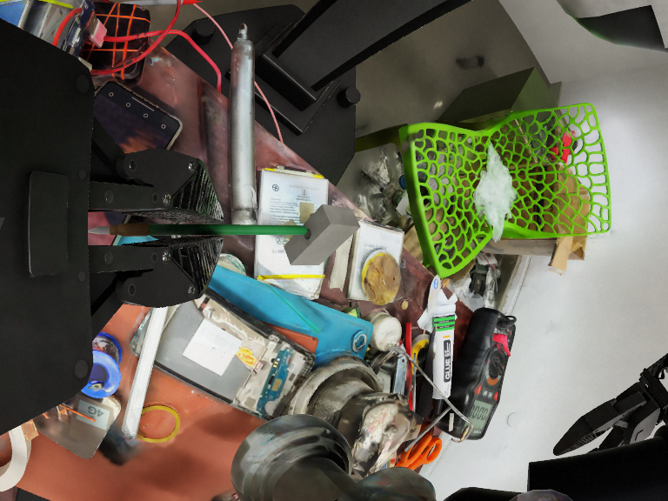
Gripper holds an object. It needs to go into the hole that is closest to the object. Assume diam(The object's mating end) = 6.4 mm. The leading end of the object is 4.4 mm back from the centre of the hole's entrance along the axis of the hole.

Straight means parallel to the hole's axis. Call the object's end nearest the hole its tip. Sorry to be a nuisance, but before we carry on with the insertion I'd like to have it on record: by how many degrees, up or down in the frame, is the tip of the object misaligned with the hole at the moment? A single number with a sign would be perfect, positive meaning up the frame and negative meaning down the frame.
+3°
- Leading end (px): [304, 230]
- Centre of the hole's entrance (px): [307, 234]
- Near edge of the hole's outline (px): [311, 234]
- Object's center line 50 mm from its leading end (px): [242, 229]
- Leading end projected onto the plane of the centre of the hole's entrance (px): [309, 230]
